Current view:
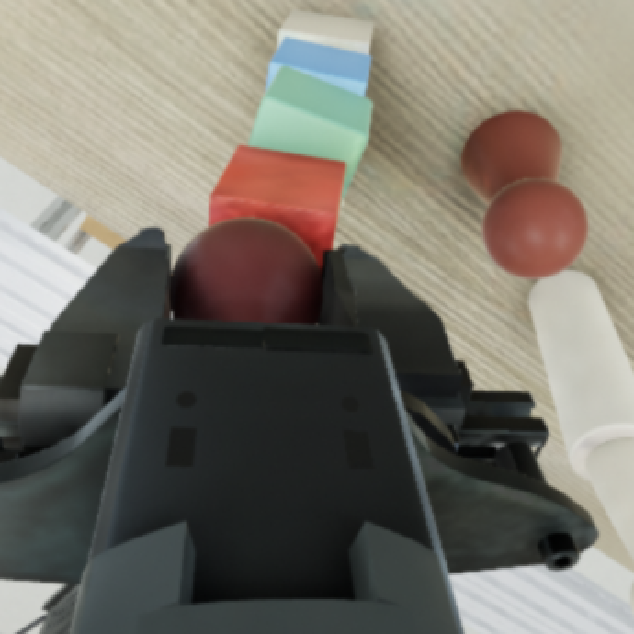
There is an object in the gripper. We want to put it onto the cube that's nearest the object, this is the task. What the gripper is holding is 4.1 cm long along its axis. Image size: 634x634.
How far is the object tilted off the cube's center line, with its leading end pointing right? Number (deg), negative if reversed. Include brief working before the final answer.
Leading end at [247, 269]
10 mm back along its center line: [247, 296]
If it were straight, that would be at [238, 295]
The difference has a component of 8.4 px right
At about 4.67 px/mm, that's 8.4 / 4.67 = 1.8 mm
Its tail end leans asin(1.8 / 10) = 10° that way, so its leading end points left
Answer: -10
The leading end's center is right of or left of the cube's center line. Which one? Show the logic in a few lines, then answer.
Leading end at [247, 269], cube at [267, 260]
Gap along the axis ≈ 5.2 mm
Pushed straight on, it lands at [252, 257]
Its miss has a component of 15.4 px left
Scale that way ≈ 4.29 px/mm
Offset = 15.4 / 4.29 = 3.6 mm
Answer: left
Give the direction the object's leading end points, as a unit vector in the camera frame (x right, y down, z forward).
[-0.07, -0.59, 0.80]
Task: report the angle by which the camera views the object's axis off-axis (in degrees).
35 degrees
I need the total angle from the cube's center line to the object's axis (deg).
11 degrees
